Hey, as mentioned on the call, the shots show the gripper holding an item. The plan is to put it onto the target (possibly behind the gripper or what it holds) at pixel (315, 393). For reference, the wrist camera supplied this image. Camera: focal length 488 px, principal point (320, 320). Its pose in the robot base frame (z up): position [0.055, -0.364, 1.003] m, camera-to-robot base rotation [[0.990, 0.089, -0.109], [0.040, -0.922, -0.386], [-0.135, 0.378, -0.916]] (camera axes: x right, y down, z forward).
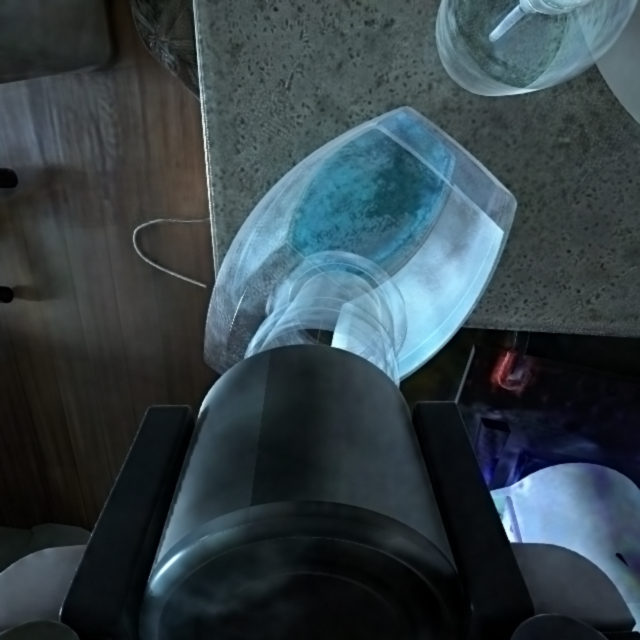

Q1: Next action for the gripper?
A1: Swing the item's rear end 9 degrees to the left, pivoting on its leading end. Move the item 3 mm nearer to the camera. Then slide it straight on.
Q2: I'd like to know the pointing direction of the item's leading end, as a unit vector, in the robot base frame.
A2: [-0.16, 0.00, -0.99]
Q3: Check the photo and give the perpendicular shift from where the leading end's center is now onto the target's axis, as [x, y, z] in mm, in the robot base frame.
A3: [0.2, 2.7, 0.0]
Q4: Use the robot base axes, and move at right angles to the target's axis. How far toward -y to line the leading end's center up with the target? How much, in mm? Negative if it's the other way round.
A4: -3
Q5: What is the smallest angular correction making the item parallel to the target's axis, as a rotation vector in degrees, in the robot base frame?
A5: [0, -9, 0]
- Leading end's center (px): (305, 437)
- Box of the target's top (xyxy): [241, 322, 393, 456]
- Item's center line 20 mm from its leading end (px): (304, 512)
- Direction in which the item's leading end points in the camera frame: [-0.02, -0.38, 0.92]
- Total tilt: 9 degrees
